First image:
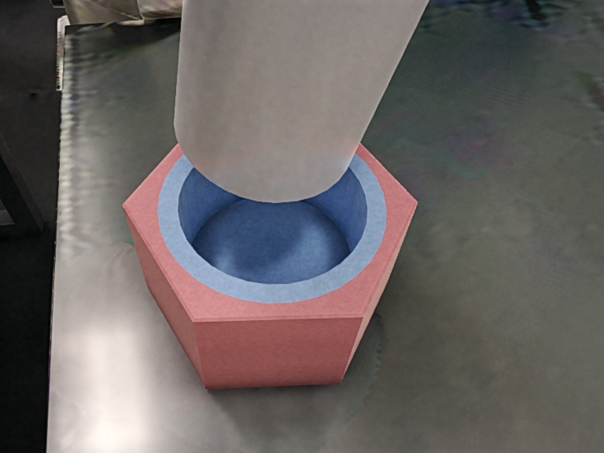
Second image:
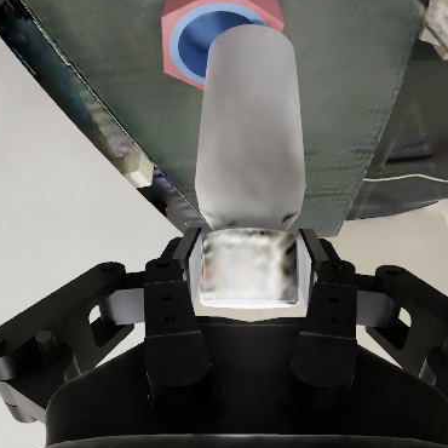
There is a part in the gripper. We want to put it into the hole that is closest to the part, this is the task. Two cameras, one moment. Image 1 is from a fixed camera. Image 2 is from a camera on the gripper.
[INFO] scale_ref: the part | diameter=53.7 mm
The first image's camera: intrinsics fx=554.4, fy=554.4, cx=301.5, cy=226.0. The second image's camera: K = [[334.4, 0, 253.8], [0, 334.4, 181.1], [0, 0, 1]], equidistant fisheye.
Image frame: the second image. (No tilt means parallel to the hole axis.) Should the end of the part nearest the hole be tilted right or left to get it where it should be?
left
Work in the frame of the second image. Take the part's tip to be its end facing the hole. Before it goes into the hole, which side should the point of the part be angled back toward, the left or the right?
It should be angled back toward the left.
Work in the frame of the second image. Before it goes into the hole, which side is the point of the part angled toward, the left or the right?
It's angled toward the right.
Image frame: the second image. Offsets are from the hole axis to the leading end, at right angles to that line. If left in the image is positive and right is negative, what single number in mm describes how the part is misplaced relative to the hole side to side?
-19.4 mm
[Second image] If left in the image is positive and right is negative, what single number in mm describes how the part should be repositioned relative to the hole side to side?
+19.4 mm
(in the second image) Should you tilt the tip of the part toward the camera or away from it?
away
